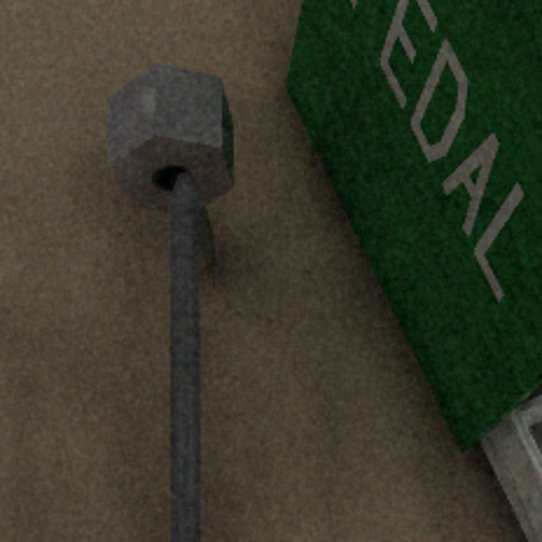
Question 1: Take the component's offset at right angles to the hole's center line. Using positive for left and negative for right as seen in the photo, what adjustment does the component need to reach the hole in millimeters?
+2 mm

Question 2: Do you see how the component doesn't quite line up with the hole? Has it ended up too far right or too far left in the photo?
It's ended up too far right.

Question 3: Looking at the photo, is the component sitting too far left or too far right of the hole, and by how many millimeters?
Too far right, 2 mm

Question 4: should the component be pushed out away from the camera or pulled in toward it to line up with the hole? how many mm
pushed out away from the camera, 5 mm
